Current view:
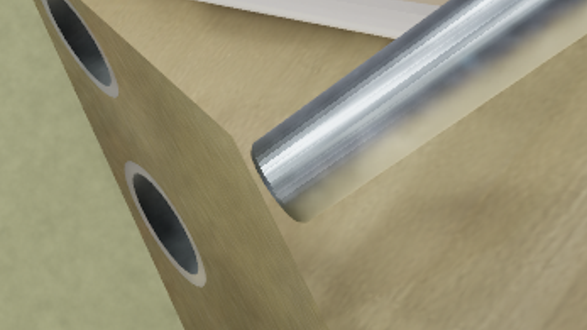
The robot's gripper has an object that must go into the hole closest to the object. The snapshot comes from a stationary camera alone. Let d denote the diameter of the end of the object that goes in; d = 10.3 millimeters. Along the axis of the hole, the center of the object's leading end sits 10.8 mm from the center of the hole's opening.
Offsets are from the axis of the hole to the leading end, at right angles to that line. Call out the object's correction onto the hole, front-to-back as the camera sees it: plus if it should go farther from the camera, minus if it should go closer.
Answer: -6 mm
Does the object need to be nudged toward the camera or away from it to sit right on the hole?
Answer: Toward it
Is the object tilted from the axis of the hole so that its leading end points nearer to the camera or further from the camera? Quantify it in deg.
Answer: 3 deg further
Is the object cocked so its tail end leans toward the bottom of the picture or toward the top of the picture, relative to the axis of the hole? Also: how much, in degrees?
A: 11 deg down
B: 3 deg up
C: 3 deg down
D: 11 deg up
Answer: B
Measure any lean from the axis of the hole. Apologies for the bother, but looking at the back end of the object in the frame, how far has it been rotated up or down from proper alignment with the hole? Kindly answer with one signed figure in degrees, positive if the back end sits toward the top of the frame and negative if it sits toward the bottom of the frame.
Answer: +3°
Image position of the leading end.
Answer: [276, 185]
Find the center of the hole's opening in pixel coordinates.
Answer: [166, 223]
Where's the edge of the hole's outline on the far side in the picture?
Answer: [177, 217]
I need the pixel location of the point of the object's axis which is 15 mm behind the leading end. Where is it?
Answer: [400, 98]
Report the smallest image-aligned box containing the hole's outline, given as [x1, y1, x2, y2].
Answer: [132, 173, 198, 274]
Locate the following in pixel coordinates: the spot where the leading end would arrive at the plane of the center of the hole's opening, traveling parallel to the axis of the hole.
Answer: [190, 239]
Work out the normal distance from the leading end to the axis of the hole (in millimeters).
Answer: 7
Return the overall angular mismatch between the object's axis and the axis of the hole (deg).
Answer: 4
